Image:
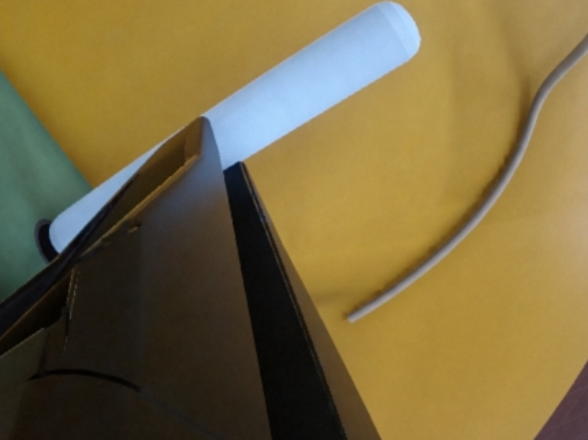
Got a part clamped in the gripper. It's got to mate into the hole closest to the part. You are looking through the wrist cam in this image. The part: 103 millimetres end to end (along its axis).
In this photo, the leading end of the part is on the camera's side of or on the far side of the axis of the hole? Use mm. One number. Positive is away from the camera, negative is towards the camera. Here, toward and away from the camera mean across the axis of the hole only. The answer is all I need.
+1.9
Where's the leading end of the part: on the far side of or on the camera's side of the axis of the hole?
Far side
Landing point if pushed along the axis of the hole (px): x=58, y=244
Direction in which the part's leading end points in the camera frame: [-0.78, 0.47, 0.41]
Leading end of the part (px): x=64, y=240
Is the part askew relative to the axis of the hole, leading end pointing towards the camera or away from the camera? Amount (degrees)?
Away, 9.3°
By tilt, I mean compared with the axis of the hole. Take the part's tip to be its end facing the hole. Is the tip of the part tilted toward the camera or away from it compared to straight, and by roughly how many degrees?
Away from the camera, 9.3°
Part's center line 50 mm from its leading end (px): x=207, y=147
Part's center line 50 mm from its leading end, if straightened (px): x=223, y=157
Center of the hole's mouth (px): x=55, y=247
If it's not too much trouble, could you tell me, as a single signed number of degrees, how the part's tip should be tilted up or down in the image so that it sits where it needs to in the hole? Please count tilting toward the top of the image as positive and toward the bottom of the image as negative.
+4.2°
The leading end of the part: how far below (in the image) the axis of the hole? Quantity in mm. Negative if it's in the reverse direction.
-0.4
